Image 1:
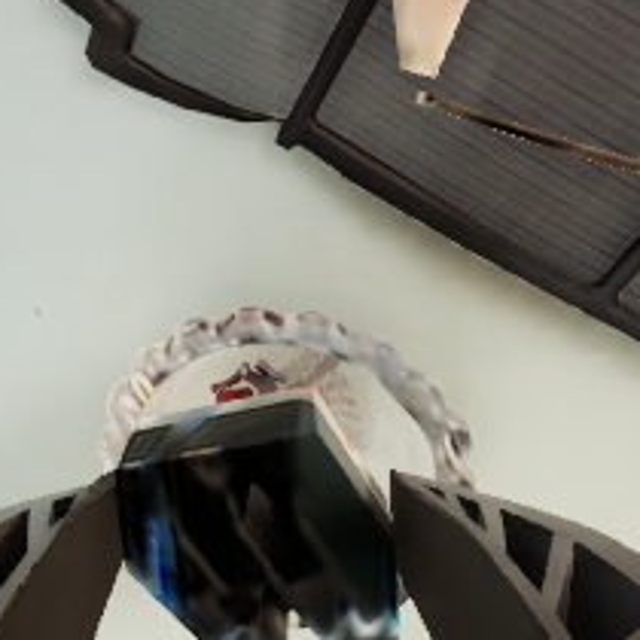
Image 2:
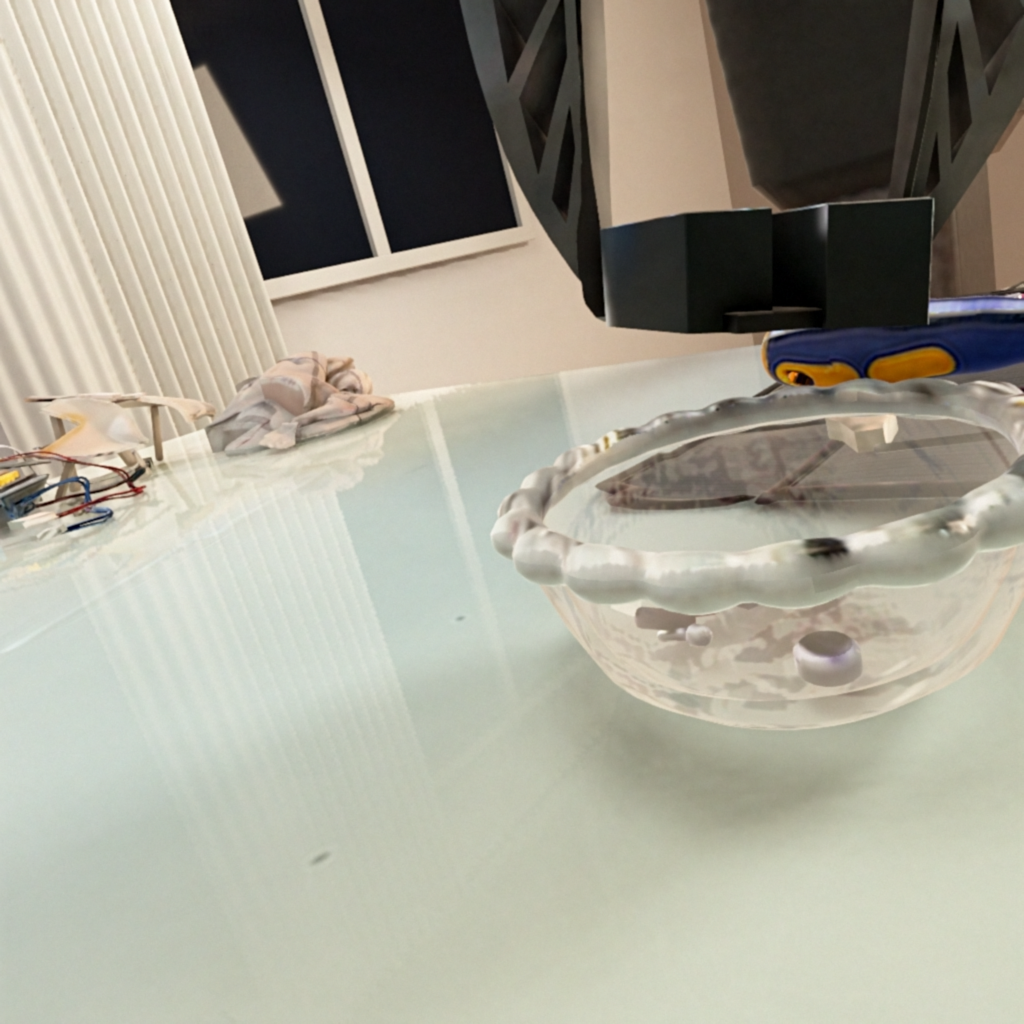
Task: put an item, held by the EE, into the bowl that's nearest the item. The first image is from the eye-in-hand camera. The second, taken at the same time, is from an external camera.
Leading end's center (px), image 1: [266, 504]
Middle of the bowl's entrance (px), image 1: [278, 493]
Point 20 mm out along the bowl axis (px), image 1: [263, 556]
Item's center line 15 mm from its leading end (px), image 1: [267, 558]
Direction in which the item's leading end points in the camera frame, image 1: [-0.03, -0.38, 0.92]
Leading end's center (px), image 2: [743, 321]
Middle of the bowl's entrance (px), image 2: [757, 453]
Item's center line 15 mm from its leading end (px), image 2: [746, 229]
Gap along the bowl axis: 20 mm
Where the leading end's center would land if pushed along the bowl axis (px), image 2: [761, 431]
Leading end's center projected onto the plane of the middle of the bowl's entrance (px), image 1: [281, 446]

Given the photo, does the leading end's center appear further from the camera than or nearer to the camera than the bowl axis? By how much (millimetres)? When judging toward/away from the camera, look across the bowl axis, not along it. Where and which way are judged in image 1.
Nearer, 13 mm

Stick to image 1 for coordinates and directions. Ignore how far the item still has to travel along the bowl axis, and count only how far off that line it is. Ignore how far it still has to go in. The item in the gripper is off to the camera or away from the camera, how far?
To the camera, 13 mm.

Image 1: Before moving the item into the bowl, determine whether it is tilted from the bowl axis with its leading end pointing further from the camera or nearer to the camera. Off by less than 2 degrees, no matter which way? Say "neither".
Further

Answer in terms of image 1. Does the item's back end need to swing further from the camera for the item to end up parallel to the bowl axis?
Yes

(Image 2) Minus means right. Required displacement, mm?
1 mm

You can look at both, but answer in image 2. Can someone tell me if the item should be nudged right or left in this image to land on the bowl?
It should be nudged left.
